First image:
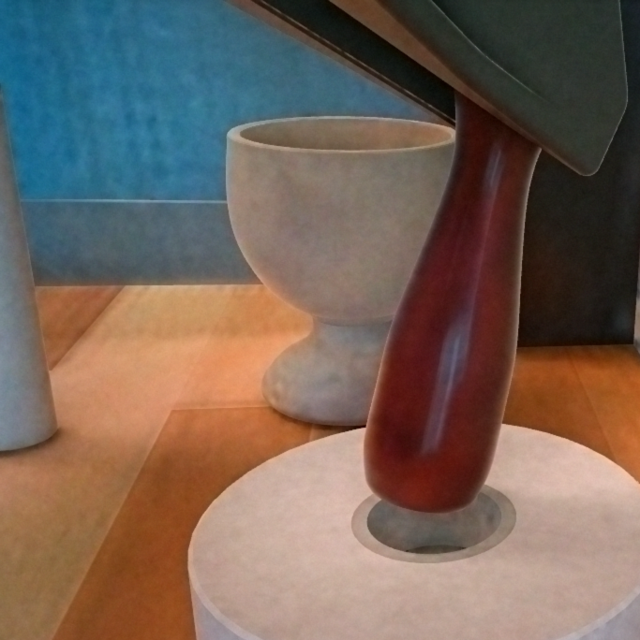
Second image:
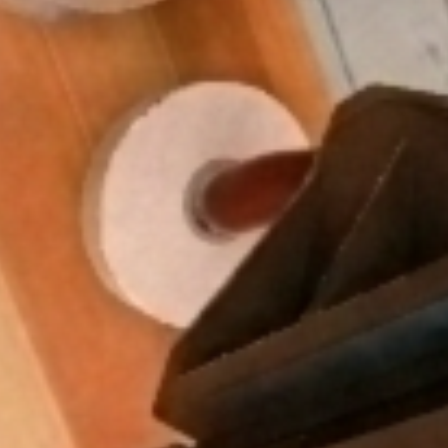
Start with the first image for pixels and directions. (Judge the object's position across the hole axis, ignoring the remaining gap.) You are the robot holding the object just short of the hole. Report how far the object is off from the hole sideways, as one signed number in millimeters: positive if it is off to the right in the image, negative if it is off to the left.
-2.1 mm
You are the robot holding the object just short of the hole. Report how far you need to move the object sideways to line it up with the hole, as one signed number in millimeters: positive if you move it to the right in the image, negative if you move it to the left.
+2.1 mm
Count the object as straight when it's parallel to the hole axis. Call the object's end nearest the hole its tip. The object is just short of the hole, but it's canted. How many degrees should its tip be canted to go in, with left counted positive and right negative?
-12.9°
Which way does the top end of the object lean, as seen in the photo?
Right
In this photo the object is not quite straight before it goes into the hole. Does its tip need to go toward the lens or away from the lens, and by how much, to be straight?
Away from the lens, 9.3°
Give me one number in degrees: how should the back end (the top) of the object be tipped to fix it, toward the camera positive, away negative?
+9.3°
